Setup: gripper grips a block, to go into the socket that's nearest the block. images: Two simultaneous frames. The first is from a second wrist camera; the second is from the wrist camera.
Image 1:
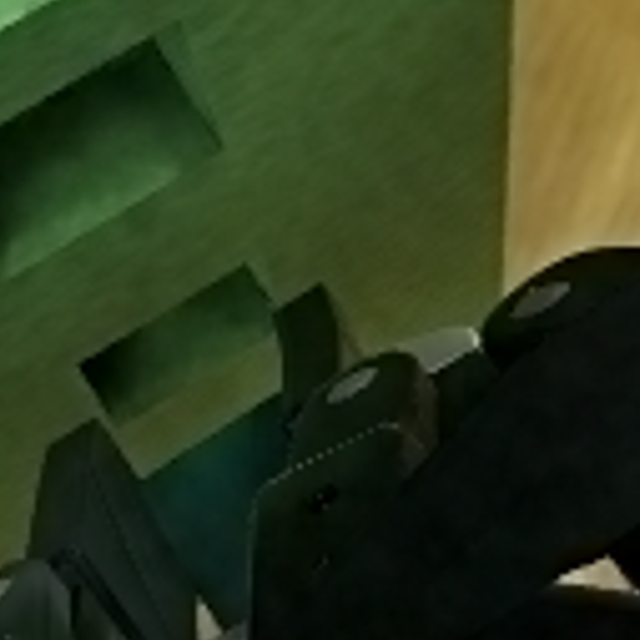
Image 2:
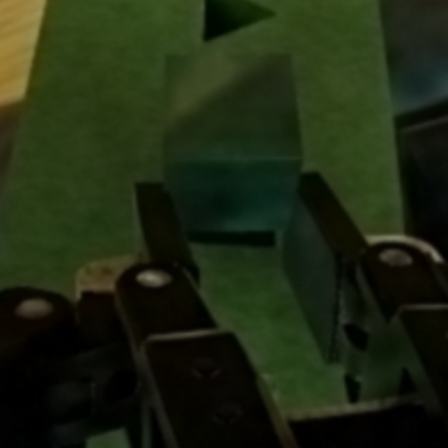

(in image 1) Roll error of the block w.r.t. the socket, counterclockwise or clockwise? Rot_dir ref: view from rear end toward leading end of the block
counterclockwise

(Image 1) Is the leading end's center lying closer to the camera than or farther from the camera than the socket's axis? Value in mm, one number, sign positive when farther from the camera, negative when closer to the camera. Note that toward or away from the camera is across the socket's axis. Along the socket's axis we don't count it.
-8.6

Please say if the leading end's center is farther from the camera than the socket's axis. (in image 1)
no

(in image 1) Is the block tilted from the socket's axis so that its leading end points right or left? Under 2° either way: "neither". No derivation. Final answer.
neither
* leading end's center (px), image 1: (245, 447)
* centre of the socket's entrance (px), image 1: (183, 347)
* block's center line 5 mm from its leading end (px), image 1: (266, 481)
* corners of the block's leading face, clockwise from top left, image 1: (131, 484), (317, 364), (346, 413), (181, 519)
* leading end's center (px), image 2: (225, 179)
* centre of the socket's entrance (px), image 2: (222, 192)
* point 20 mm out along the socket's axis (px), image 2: (226, 141)
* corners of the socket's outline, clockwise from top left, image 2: (166, 140), (281, 146), (281, 247), (157, 241)
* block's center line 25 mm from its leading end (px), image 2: (230, 104)
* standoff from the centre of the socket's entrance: 18.4 mm
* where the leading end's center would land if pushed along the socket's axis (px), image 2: (221, 224)
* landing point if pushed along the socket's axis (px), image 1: (170, 326)
